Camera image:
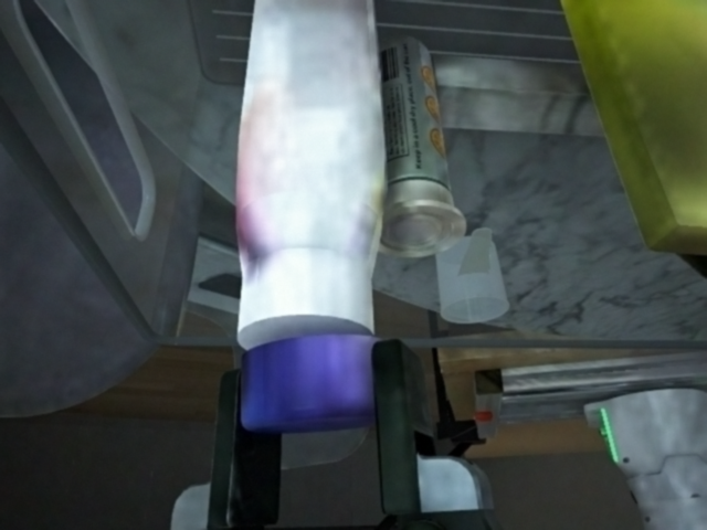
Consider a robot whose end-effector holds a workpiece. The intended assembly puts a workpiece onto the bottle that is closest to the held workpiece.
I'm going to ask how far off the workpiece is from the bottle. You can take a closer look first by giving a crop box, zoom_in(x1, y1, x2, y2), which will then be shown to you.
zoom_in(150, 260, 420, 530)
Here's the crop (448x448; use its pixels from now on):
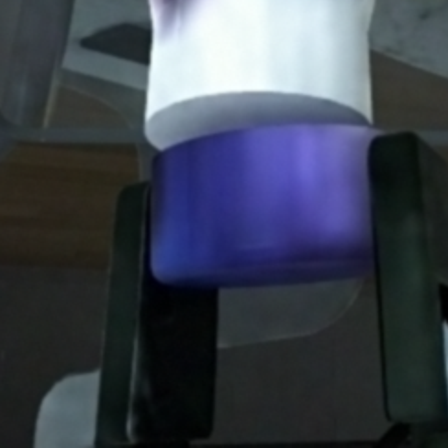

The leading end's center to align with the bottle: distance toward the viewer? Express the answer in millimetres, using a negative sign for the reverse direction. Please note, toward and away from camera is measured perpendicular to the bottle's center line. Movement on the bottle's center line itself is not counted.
+0.5

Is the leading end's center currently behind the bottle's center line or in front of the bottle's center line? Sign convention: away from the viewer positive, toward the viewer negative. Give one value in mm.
+0.5

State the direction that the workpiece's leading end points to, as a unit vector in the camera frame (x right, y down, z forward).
[-0.08, -0.92, 0.39]

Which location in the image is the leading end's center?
(279,155)

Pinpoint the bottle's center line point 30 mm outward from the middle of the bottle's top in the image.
(255,335)

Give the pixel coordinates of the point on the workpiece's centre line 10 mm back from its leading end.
(282,219)

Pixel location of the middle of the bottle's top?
(259,135)

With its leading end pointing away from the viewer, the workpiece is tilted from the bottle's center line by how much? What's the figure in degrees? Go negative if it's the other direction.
-5

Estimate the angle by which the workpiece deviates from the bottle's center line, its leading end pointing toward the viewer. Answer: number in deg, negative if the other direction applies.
+5

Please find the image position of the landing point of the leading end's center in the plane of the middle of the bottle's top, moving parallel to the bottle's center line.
(279,136)

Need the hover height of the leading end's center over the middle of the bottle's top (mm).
3.2

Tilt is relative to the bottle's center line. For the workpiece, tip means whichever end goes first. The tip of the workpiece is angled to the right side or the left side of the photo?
It is angled to the left side.

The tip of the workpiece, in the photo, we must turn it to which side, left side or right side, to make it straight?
right

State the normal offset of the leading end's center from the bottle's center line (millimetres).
3.1
